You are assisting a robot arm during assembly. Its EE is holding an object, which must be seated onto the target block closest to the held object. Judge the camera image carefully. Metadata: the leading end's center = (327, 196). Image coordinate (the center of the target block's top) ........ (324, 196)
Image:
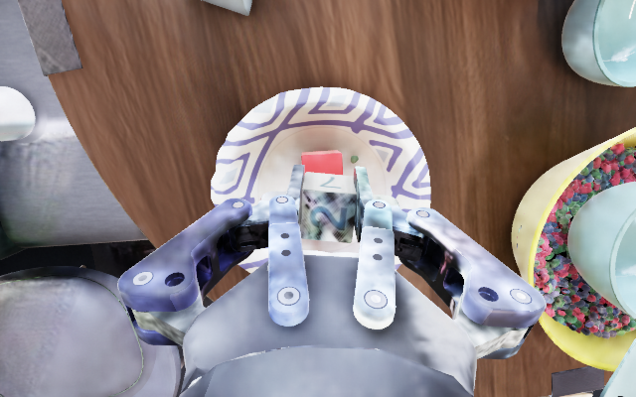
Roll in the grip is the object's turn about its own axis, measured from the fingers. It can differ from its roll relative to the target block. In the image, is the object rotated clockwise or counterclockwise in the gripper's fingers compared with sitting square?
clockwise

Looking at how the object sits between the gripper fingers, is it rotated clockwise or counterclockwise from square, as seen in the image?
Clockwise

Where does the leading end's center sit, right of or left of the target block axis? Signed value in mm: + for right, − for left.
+1

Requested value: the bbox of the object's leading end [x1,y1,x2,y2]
[302, 171, 355, 219]

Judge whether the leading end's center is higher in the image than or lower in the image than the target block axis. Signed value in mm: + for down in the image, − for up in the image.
-5

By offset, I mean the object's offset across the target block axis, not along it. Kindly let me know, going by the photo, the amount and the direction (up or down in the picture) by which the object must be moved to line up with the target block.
Down, 5 mm

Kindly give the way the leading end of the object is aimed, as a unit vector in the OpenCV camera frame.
[0.03, -0.39, 0.92]

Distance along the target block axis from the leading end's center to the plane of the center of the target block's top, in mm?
Hard to tell from nearly end-on: about 17 to 41 mm. A side view would settle it.

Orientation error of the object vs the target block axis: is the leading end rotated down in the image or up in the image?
up

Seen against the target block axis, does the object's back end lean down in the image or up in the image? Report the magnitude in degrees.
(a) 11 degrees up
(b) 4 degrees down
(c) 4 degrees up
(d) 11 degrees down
d

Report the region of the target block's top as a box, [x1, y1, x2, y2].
[301, 152, 346, 238]

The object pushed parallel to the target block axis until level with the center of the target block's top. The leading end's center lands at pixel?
(325, 189)

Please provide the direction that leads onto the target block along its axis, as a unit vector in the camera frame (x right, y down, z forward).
[-0.05, -0.21, 0.98]

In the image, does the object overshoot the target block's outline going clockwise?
Yes.

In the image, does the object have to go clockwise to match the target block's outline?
No.

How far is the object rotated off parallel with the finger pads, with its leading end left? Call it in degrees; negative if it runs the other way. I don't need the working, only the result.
-1

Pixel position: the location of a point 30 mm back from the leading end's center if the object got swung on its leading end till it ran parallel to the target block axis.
(331, 207)

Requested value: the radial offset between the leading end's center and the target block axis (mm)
5 mm
